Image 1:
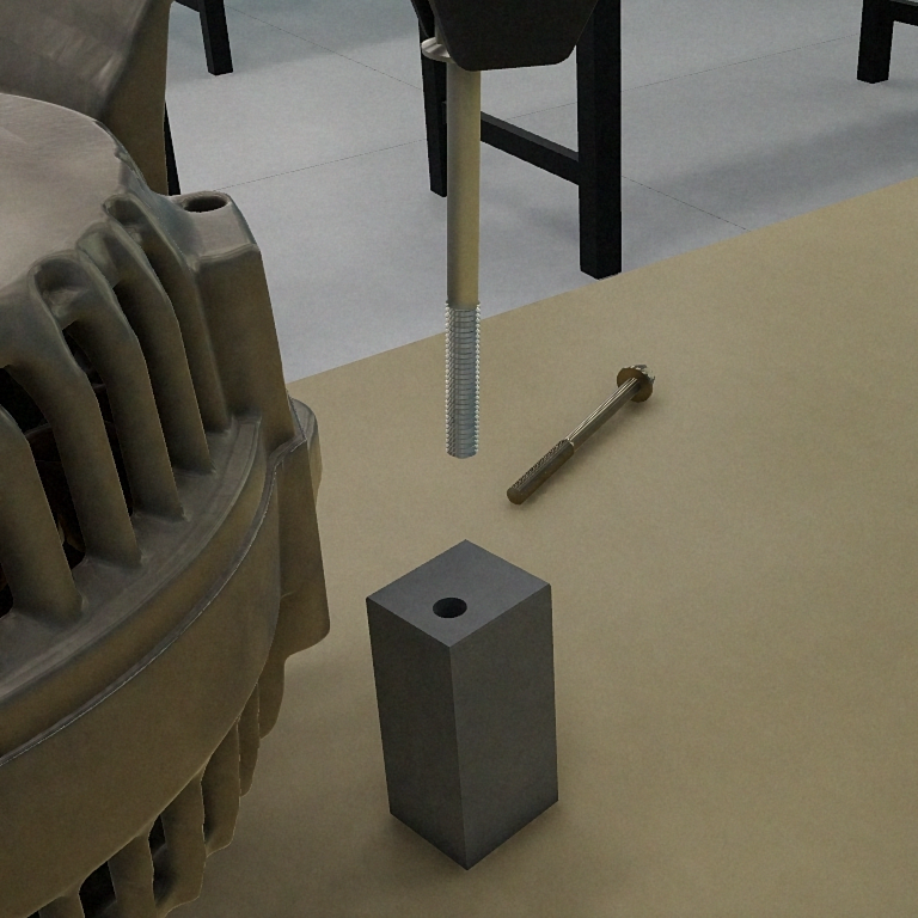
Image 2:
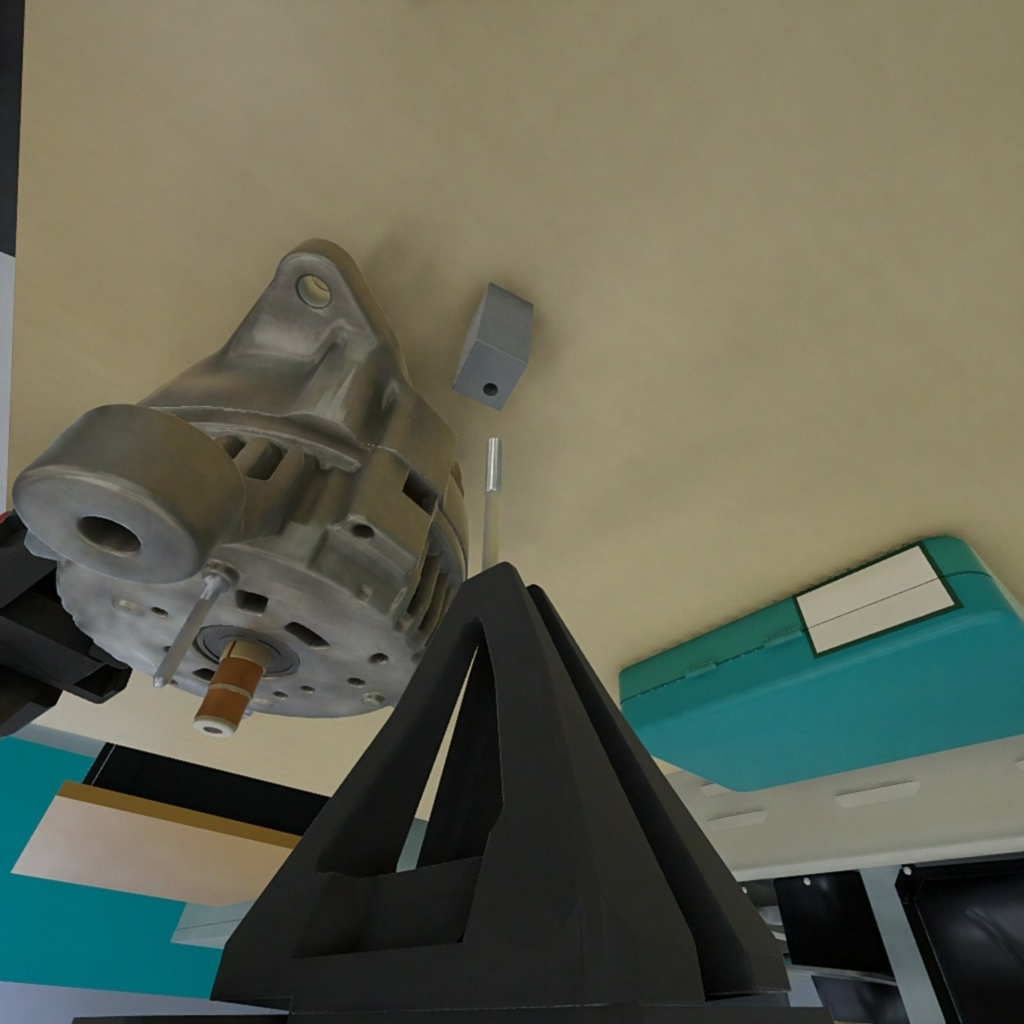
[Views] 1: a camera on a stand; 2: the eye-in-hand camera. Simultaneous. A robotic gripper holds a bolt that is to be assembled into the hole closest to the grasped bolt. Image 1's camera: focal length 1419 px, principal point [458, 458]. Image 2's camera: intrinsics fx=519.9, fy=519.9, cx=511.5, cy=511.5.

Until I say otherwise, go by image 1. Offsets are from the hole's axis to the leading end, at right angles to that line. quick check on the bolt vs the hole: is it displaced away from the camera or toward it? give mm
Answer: toward the camera, 2.4 mm

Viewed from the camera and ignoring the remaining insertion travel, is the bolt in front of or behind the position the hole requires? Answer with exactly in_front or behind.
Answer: in_front

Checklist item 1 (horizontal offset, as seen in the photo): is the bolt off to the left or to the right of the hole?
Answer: Right

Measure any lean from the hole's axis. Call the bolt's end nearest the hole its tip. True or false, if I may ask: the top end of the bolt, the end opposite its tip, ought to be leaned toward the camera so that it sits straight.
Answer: False

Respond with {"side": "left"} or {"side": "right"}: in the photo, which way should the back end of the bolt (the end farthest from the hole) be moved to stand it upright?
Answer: {"side": "left"}
